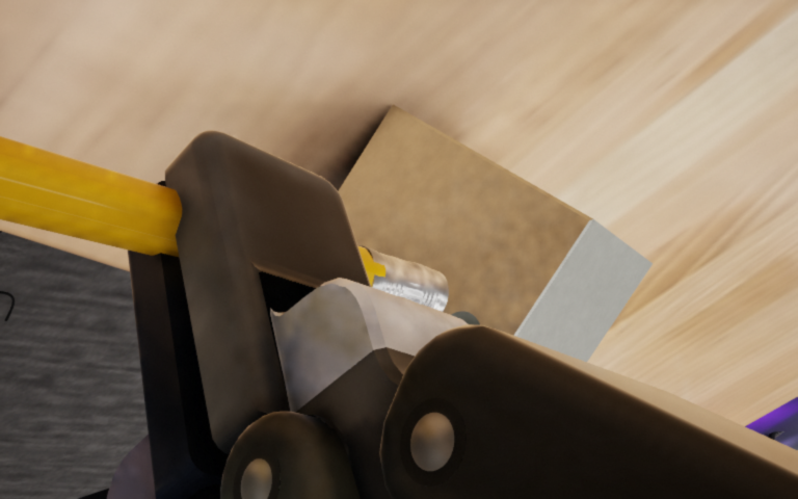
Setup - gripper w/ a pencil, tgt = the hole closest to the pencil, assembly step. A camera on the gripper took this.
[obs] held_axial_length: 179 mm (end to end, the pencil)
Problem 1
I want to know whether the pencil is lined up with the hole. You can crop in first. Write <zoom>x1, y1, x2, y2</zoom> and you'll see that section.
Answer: <zoom>300, 19, 780, 499</zoom>
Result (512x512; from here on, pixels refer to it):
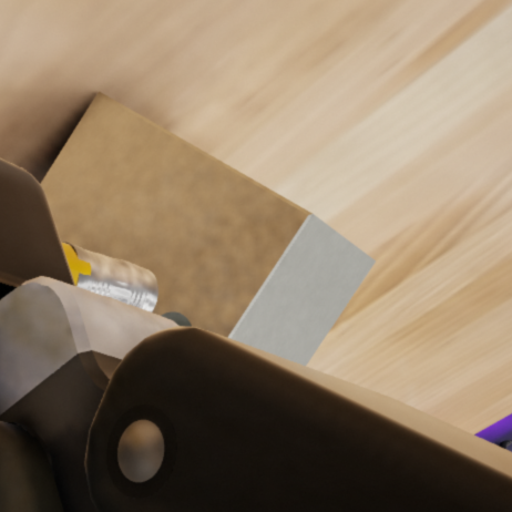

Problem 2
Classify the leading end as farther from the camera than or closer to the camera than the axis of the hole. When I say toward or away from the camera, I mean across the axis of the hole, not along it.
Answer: closer

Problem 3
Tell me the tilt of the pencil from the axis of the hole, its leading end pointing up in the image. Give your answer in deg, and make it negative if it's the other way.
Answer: 7.1

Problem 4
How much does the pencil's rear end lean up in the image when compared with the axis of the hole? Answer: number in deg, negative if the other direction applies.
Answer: -7.1

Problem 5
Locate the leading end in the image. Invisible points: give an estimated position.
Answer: [137, 295]

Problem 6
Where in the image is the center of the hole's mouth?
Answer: [167, 340]

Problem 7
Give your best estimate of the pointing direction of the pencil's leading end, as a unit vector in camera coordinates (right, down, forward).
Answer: [0.66, 0.21, 0.73]

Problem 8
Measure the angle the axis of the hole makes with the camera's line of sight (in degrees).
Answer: 38.7

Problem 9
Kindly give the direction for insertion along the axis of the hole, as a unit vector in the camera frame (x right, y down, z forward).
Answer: [0.62, 0.33, 0.72]

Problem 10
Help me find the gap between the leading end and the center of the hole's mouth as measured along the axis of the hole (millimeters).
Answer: 34.6

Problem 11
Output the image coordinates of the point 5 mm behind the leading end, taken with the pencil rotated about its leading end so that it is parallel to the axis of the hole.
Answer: [115, 284]

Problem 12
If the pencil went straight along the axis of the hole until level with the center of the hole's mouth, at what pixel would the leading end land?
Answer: [265, 358]
